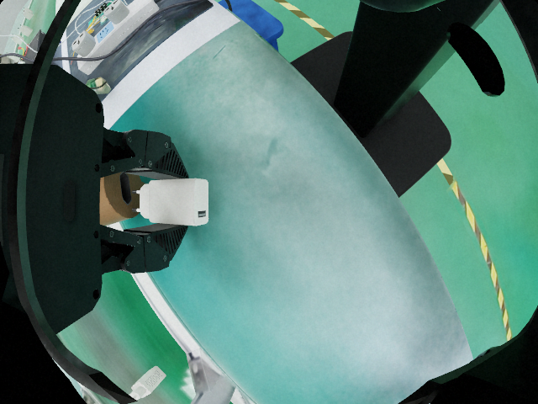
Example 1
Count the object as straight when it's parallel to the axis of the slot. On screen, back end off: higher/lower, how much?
Lower, 12°

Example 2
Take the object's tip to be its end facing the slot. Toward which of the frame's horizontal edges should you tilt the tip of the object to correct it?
Toward the bottom edge

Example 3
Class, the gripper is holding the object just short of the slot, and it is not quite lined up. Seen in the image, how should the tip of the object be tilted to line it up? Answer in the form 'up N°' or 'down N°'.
down 12°

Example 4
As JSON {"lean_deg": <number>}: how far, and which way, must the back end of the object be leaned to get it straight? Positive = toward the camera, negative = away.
{"lean_deg": -11}

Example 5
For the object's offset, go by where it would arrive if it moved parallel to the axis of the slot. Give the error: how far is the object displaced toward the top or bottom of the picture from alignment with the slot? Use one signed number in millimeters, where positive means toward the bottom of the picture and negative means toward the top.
+15.5 mm
